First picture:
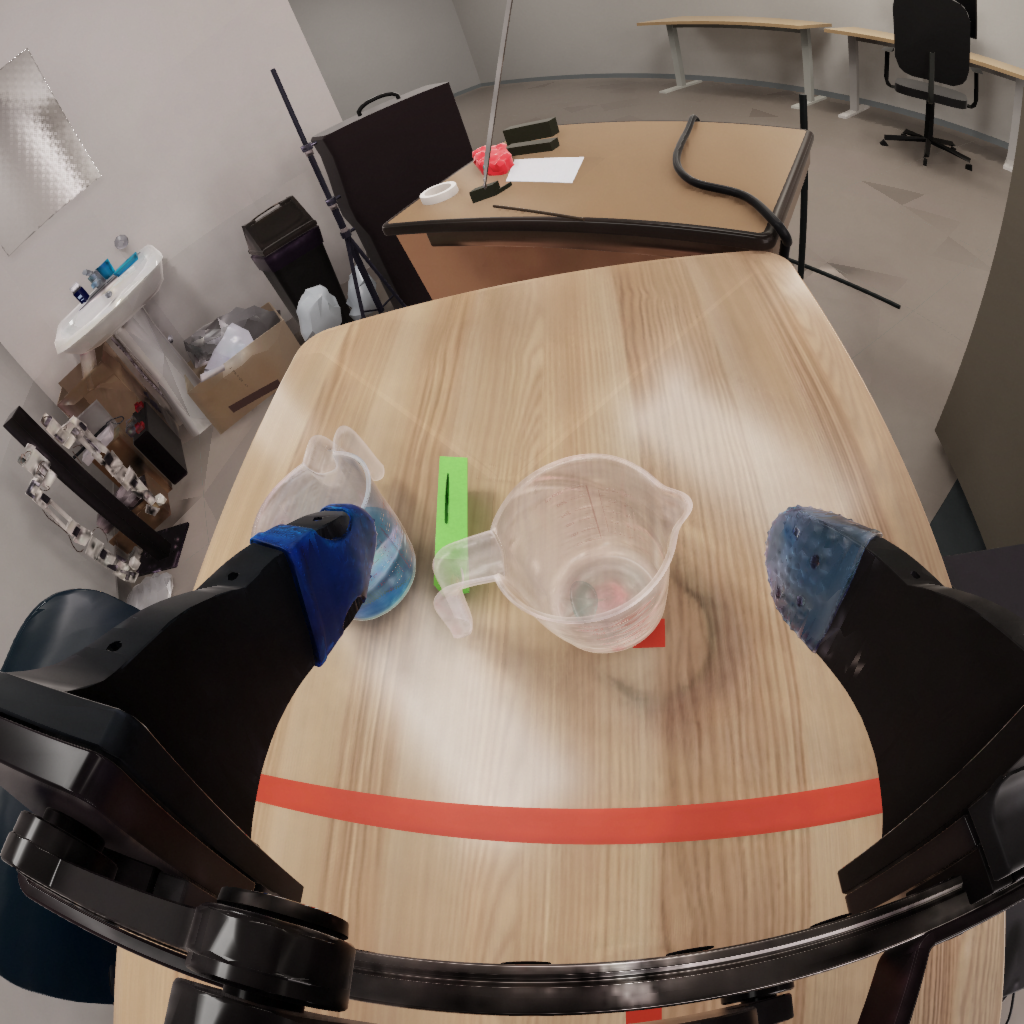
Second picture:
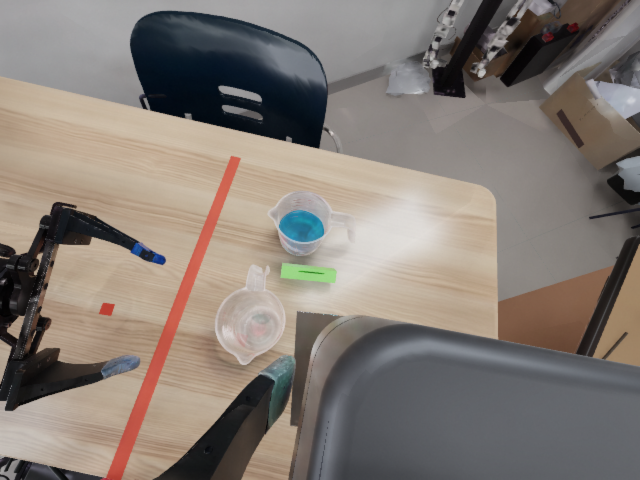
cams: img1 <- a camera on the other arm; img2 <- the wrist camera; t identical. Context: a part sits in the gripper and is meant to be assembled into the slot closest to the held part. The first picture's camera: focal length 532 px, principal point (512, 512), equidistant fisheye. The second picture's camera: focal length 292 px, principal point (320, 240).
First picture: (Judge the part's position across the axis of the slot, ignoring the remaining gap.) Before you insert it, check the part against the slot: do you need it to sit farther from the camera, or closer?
Farther
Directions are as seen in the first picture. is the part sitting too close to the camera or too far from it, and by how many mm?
too close to the camera, 8.8 mm
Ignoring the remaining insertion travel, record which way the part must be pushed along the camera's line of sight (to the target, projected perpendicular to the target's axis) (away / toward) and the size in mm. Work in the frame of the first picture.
Away, 8.8 mm
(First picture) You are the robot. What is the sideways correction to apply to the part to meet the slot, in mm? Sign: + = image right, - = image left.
-2.4 mm
